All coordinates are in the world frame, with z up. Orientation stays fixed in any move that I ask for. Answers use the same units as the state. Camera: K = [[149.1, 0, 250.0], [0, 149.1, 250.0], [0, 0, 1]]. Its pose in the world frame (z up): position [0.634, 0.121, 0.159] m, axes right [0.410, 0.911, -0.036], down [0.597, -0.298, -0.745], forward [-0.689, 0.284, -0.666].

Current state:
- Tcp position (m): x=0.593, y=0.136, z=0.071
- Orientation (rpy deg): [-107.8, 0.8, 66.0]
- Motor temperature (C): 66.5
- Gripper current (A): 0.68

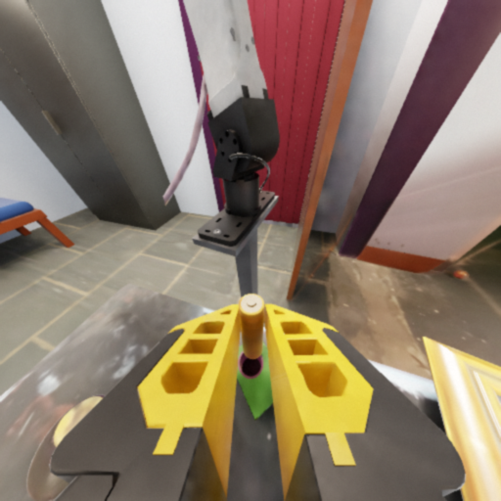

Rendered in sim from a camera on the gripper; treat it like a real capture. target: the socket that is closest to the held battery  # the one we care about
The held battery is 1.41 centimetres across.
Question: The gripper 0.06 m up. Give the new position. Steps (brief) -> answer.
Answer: Now at x=0.593, y=0.136, z=0.071
Move by x=0.000, y=0.000, z=0.060
x: 0.593 + 0.000 = 0.593
y: 0.136 + 0.000 = 0.136
z: 0.071 + 0.060 = 0.131
So: x=0.593, y=0.136, z=0.131
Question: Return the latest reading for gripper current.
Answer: 0.68 A
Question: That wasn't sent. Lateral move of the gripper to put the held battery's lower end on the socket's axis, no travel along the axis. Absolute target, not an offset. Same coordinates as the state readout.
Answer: x=0.599, y=0.131, z=0.071
